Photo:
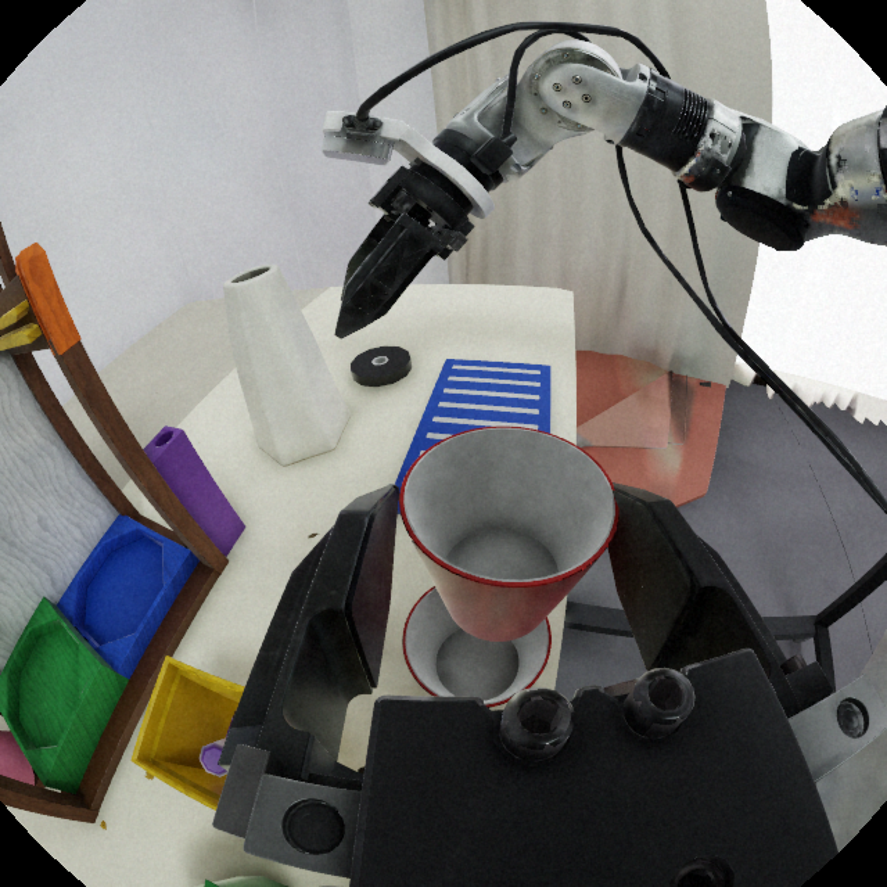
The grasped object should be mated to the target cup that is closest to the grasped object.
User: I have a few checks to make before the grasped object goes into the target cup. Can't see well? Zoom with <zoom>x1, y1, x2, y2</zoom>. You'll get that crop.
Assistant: <zoom>290, 440, 620, 770</zoom>
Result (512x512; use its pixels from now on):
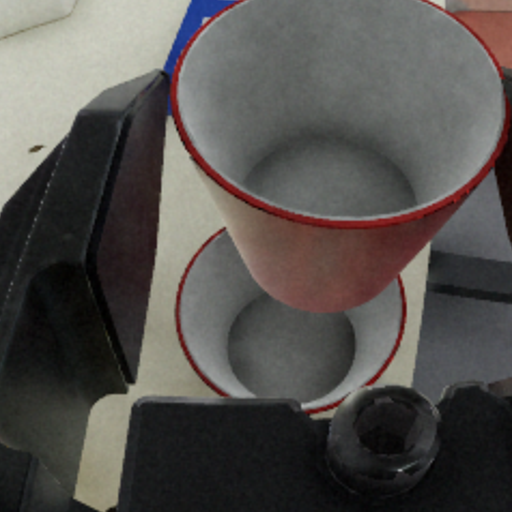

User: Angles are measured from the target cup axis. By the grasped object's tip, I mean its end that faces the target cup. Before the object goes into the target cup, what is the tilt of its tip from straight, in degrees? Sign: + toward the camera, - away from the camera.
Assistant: +4.8°

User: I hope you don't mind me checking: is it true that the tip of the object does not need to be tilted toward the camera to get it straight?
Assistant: Yes

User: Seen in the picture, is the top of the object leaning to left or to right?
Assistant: right

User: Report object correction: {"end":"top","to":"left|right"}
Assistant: {"end":"top","to":"left"}

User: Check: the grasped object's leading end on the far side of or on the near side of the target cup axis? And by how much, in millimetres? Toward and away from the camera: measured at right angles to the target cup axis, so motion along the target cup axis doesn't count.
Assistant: far side, 9.9 mm

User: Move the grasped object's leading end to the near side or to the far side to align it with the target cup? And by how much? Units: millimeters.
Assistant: near side, 9.9 mm

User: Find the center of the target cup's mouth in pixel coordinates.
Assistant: (290, 305)

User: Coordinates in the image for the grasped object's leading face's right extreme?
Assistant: (404, 241)

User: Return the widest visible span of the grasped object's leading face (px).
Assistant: 163 px

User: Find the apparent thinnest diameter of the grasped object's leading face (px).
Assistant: 138 px

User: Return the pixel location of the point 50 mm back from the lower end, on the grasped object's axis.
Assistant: (343, 79)

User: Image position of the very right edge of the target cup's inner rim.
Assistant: (399, 305)

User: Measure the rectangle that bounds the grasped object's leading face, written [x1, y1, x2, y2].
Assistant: [241, 175, 404, 314]

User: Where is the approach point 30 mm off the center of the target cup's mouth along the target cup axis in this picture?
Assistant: (289, 254)

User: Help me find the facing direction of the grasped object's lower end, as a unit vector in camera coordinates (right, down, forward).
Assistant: [0.04, 0.79, 0.62]

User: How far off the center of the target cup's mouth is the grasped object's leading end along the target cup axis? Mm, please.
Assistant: 15.7 mm

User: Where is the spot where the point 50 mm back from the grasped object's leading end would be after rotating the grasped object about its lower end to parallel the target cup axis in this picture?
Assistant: (333, 99)

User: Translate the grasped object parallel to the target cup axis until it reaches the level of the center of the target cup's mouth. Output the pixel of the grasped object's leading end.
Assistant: (321, 267)
